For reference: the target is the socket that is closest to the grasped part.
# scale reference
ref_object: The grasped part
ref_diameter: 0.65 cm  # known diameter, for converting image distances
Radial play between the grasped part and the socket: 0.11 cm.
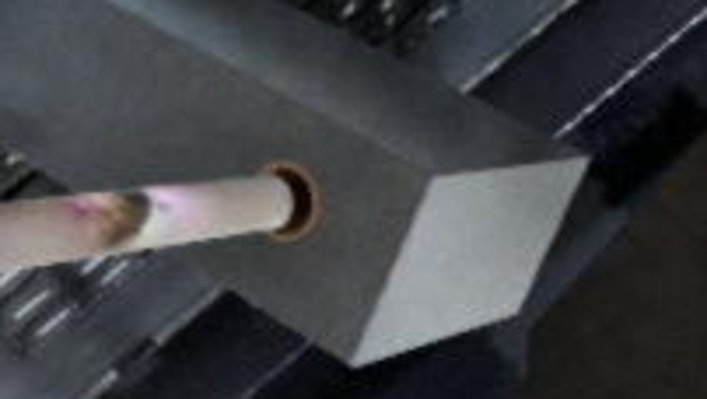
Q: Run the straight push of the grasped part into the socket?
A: No. Shift the grasped part 5.7 mm away from the camera. Then slide it straight in.
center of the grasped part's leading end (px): (273, 201)
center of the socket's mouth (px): (283, 201)
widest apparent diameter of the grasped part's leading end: 53 px
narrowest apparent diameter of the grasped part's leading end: 46 px
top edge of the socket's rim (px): (278, 167)
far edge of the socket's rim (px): (254, 205)
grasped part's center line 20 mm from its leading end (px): (185, 212)
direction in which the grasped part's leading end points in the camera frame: [0.55, -0.04, 0.83]
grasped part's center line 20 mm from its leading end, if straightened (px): (183, 213)
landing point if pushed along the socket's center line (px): (321, 194)
